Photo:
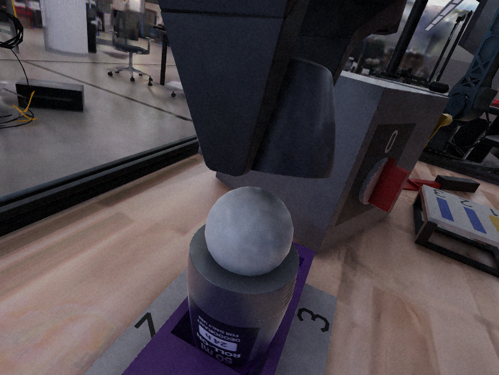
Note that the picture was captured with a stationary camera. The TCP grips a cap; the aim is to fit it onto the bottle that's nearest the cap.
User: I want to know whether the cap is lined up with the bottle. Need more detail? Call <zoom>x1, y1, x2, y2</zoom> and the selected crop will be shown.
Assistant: <zoom>170, 40, 360, 230</zoom>
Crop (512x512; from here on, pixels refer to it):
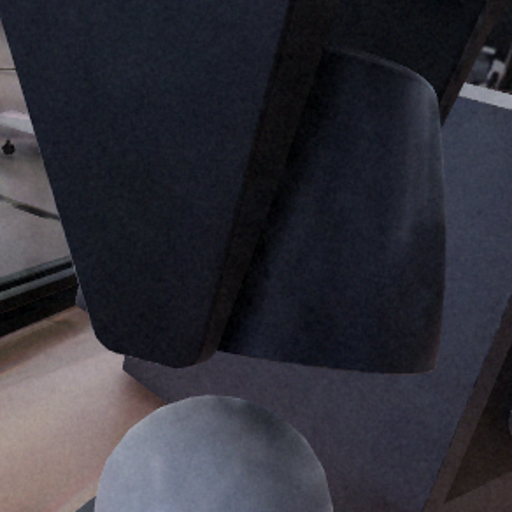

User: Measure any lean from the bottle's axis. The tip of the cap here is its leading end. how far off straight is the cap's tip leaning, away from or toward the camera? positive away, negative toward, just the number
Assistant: -15°

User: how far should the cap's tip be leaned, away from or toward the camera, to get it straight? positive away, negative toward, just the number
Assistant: +15°

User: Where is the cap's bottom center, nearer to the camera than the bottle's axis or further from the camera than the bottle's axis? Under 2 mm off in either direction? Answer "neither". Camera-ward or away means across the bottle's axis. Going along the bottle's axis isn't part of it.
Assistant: neither

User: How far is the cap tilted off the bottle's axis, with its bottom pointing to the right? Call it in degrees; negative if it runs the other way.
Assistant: +4
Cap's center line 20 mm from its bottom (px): (284, 168)
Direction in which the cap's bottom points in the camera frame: [-0.17, 0.96, 0.21]
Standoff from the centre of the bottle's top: 11.7 mm
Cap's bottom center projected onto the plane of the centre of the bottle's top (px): (234, 411)
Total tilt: 15°
